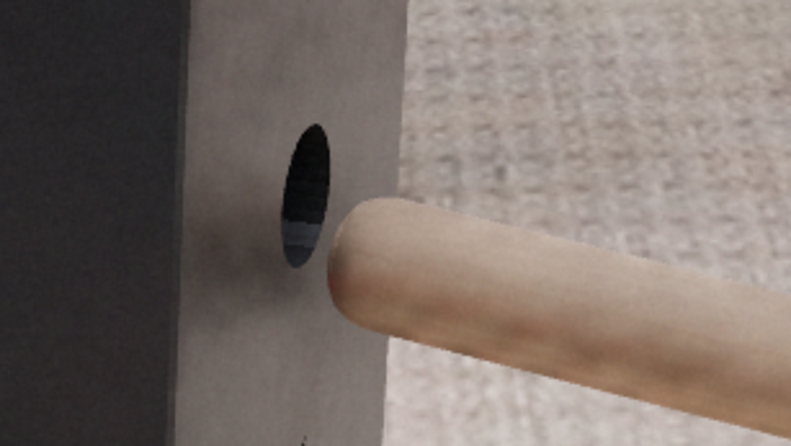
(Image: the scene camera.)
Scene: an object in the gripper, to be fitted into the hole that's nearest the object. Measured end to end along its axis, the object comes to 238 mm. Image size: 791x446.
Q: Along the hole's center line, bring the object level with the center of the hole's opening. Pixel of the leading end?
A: x=316, y=249

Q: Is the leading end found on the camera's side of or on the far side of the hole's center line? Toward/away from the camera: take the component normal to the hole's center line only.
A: far side

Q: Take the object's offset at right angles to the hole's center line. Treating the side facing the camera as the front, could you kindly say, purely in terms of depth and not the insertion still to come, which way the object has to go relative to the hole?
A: Toward the front

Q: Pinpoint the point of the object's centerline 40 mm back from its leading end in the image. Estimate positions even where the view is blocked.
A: x=681, y=336

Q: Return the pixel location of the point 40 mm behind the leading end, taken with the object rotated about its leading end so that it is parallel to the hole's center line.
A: x=693, y=305

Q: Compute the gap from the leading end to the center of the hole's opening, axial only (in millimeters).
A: 3.1 mm

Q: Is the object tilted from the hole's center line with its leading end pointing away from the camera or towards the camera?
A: away

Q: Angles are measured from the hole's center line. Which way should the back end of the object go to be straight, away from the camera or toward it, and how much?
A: Away from the camera, 5 degrees.

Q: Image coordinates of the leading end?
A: x=342, y=253

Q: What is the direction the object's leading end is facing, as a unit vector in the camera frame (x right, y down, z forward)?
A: [-0.91, -0.23, 0.35]

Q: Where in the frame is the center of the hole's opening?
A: x=306, y=196

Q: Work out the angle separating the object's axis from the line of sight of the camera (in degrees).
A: 69°

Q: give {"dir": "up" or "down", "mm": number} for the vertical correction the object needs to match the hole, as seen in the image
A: {"dir": "up", "mm": 5.7}

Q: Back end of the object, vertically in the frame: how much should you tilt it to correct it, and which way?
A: 5°, up

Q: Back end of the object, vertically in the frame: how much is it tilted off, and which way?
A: 5°, down
